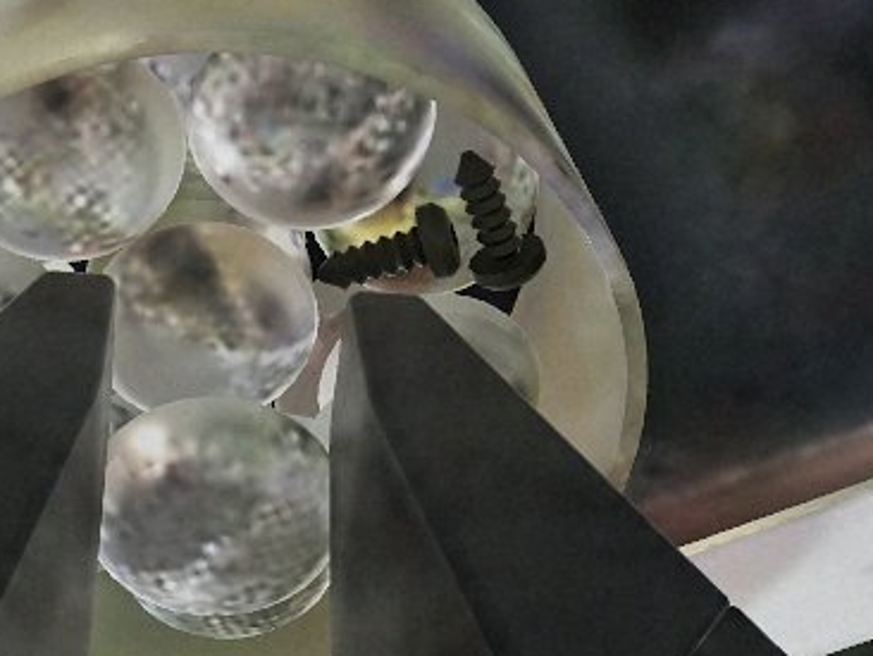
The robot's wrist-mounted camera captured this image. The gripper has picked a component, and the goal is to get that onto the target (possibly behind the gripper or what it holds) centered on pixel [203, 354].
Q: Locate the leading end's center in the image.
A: [214, 499]
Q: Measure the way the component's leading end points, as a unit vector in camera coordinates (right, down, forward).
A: [-0.01, -0.56, 0.83]
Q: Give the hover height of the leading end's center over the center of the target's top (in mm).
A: 14.1
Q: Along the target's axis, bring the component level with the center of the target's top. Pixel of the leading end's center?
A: [205, 360]
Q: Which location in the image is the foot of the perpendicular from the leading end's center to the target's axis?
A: [212, 492]
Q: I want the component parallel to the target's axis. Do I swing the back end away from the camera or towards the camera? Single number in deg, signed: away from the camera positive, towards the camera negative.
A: 1
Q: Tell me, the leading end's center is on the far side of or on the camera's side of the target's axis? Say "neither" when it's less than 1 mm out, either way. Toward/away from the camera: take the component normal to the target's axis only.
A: neither
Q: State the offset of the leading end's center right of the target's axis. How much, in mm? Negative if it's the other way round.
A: 0.1
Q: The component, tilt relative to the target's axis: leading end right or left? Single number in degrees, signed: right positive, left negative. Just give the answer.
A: 3
